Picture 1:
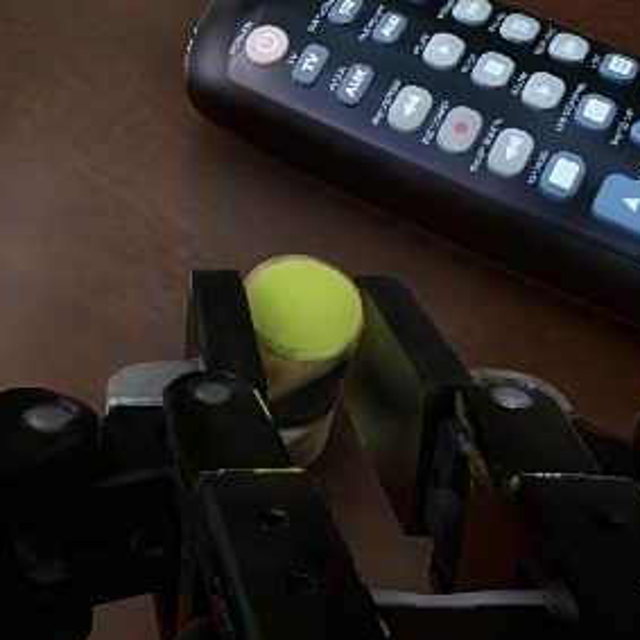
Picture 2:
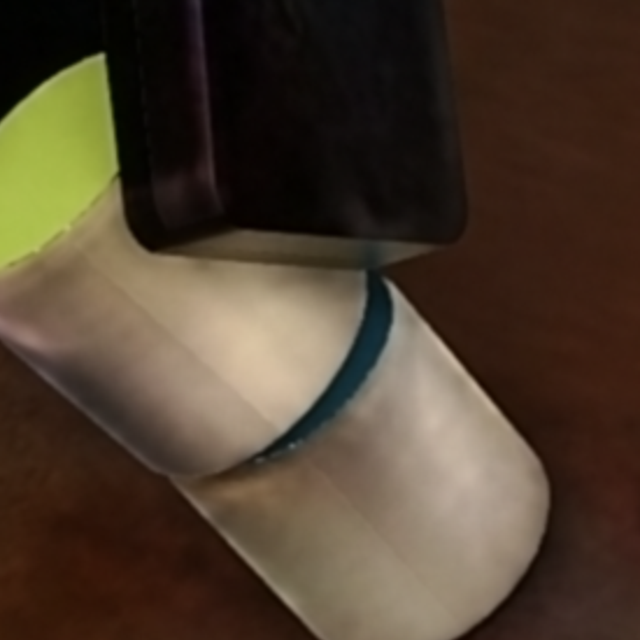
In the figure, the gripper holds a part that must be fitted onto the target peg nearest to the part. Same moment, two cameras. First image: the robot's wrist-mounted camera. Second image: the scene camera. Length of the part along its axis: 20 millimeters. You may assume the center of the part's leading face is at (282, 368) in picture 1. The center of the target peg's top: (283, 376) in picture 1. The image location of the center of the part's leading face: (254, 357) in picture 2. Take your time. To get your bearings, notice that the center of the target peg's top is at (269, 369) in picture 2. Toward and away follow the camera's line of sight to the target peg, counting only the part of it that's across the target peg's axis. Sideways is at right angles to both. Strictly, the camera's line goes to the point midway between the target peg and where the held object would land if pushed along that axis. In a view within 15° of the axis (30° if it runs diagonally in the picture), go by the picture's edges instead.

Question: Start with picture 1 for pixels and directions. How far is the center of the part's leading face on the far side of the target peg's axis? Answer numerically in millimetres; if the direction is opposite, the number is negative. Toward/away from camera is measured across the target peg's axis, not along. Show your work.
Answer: Picture 1: bottom at (282, 368), target peg at (283, 376)
Picture 2: bottom at (254, 357), target peg at (269, 369)
Let g be the gap along the axis, d the offset away from picture 1's camera, and s the offset to the right in picture 1
s ≈ -0.3 mm
In picture 1 it looks 1.2 mm out along the axis: 0.44 g + 0.9 d = 1.2
In picture 2 it looks 1.2 mm out along the axis: 0.83 g - 0.27 d + 0.49 s = 1.2
Solving: g = 1.8 mm, d = 0.5 mm
=> +0.5

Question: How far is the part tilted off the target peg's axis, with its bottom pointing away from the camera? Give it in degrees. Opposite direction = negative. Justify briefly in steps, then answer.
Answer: Bottom at (282, 368)
10 mm back along its center line: (292, 336)
If it were straight, that would be at (286, 339)
The difference has a component of 3.7 px farther from the camera
At about 5.86 px/mm, that's 3.7 / 5.86 = 0.6 mm
Its back end leans asin(0.6 / 10) = 3° that way, so its bottom points closer to the camera
=> -3

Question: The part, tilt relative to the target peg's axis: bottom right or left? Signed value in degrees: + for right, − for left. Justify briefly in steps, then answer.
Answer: Bottom at (282, 368)
10 mm back along its center line: (292, 336)
If it were straight, that would be at (286, 339)
The difference has a component of 5.2 px right
At about 6.7 px/mm, that's 5.2 / 6.7 = 0.8 mm
Its back end leans asin(0.8 / 10) = 5° that way, so its bottom points left
=> -5
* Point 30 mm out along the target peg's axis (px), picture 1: (299, 280)
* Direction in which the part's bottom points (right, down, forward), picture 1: [-0.07, 0.61, 0.79]
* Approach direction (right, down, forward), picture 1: [0.01, 0.57, 0.82]
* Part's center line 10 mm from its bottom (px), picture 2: (147, 261)
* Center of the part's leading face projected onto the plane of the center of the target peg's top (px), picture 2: (270, 375)
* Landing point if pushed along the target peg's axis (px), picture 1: (281, 373)
